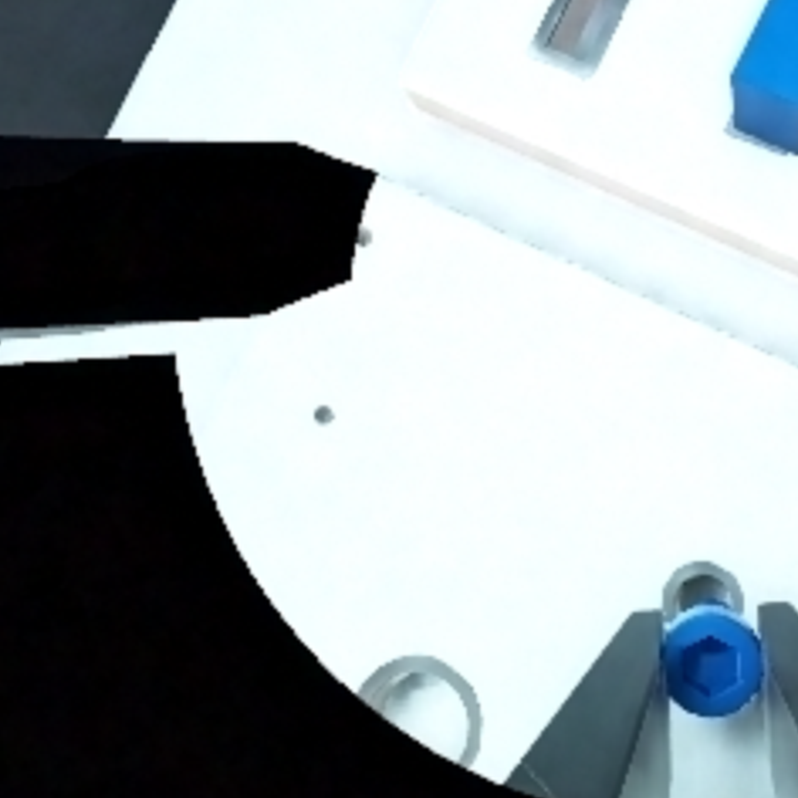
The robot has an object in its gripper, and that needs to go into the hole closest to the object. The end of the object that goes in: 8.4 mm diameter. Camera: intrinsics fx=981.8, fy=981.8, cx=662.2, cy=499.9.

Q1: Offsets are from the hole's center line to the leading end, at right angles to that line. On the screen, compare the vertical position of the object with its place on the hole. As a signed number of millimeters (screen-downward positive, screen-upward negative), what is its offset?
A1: +3.5 mm

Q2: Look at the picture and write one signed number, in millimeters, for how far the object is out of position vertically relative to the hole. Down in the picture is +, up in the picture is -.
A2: +3.5 mm

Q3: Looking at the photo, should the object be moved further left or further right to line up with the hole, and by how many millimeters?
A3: Further left, 1.6 mm

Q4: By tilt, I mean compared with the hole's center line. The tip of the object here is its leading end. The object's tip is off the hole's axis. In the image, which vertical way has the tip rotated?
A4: Up

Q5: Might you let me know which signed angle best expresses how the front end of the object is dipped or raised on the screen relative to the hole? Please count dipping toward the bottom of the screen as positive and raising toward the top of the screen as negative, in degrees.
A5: -7°

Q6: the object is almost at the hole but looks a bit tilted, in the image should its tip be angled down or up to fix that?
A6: its tip should be angled down.

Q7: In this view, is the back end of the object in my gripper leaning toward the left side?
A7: No
